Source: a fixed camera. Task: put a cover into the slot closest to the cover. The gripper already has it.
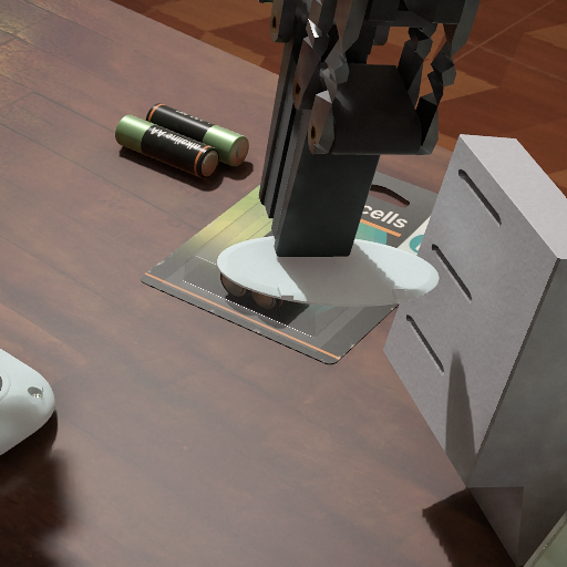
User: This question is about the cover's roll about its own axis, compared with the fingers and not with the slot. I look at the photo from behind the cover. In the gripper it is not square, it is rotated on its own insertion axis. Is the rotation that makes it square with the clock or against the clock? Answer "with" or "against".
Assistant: with
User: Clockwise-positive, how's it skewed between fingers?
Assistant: -9°
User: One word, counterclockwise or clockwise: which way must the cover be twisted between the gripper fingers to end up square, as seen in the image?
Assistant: clockwise
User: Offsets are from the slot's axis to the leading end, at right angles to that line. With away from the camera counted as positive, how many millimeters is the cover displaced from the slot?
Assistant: -2.0 mm
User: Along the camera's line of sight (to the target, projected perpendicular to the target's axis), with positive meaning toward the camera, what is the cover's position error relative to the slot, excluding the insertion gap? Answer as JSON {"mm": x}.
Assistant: {"mm": 2.0}
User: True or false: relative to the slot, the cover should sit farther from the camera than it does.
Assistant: True
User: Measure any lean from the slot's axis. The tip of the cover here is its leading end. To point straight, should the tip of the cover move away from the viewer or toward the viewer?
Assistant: away
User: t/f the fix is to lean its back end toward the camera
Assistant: true
